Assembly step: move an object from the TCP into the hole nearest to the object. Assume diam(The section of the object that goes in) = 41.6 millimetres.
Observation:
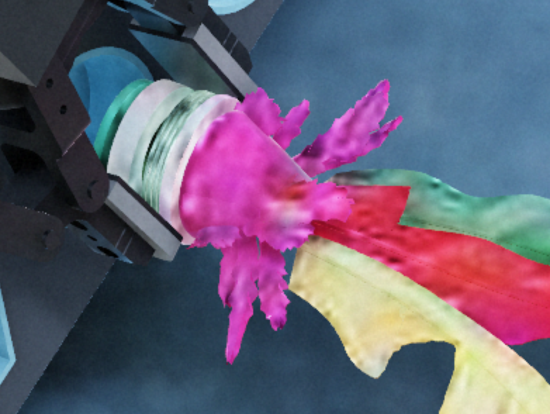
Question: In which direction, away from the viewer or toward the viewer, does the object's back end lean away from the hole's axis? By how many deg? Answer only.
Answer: 16 deg away

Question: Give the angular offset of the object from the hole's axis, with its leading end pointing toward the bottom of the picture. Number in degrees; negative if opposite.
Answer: 0

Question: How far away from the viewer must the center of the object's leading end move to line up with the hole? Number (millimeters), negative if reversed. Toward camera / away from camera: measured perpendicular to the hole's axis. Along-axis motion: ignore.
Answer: -1

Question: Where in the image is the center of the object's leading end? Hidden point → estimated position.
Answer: (124, 139)

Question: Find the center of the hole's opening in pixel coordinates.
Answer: (94, 138)

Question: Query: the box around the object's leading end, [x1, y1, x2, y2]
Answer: [90, 78, 158, 198]

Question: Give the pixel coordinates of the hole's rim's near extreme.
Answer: (37, 117)

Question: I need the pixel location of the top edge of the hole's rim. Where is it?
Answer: (123, 57)

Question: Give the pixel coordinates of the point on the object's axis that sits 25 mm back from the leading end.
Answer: (203, 169)

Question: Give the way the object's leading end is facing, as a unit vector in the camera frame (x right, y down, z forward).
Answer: [-0.88, -0.35, 0.33]

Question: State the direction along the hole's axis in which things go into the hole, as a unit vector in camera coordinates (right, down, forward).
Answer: [-0.76, -0.31, 0.57]

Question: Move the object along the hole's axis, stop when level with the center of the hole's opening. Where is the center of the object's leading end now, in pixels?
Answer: (99, 129)

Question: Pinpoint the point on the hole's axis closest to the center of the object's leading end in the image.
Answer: (119, 148)
